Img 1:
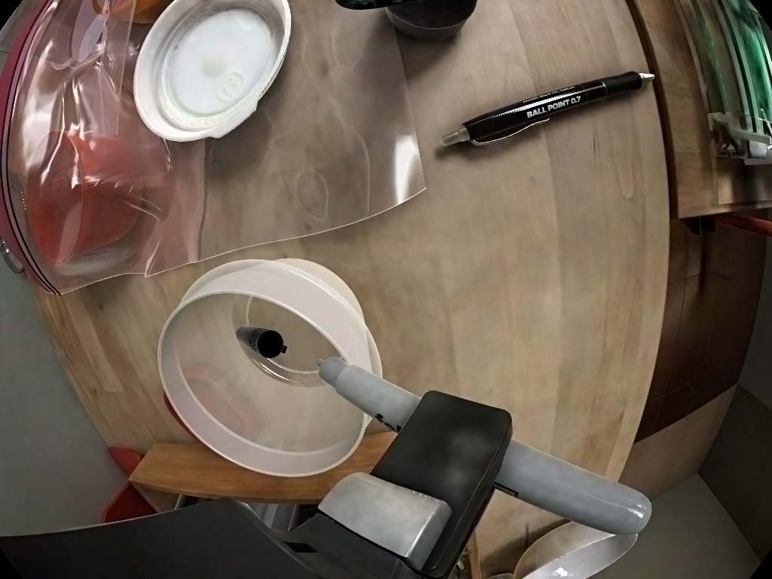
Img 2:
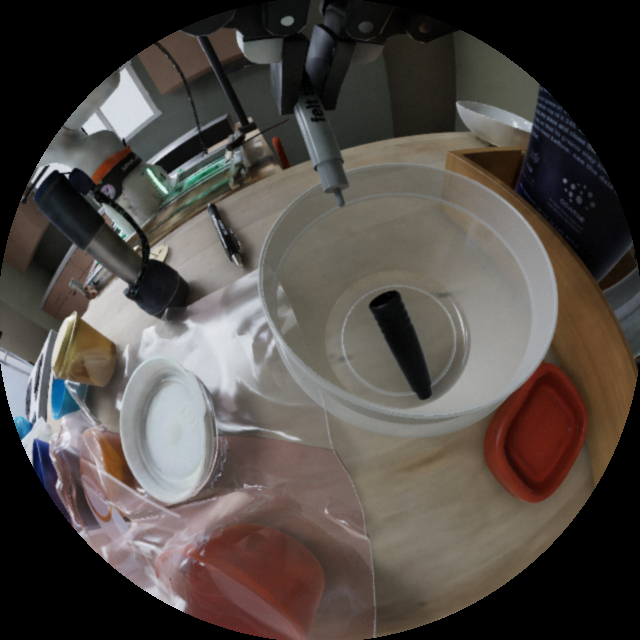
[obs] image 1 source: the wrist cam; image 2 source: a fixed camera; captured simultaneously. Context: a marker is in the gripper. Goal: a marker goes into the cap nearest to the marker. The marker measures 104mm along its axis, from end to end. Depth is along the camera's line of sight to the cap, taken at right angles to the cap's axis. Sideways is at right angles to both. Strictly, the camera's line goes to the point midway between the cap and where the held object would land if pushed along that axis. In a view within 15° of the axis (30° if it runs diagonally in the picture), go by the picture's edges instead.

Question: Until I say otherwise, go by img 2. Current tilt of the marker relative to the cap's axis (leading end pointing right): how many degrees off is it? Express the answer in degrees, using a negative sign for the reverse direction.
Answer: -14
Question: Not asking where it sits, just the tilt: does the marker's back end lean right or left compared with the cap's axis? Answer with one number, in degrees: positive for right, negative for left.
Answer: 14
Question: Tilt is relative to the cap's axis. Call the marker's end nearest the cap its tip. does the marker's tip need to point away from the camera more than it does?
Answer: yes
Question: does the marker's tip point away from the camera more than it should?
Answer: no
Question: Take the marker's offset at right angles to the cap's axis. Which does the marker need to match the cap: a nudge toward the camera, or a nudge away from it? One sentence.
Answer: It needs a nudge toward the camera.
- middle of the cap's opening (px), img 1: (270, 344)
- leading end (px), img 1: (317, 361)
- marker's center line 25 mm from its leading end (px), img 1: (367, 392)
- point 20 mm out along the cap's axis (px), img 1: (288, 350)
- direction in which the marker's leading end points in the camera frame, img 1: [-0.72, -0.20, 0.67]
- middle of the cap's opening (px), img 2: (383, 298)
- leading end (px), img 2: (342, 207)
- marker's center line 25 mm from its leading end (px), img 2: (323, 147)
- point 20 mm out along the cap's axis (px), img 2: (357, 248)
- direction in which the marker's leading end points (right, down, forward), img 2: [0.27, 0.93, 0.25]
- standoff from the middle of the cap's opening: 35.1 mm
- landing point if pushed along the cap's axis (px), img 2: (388, 291)
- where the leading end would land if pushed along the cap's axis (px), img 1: (280, 348)
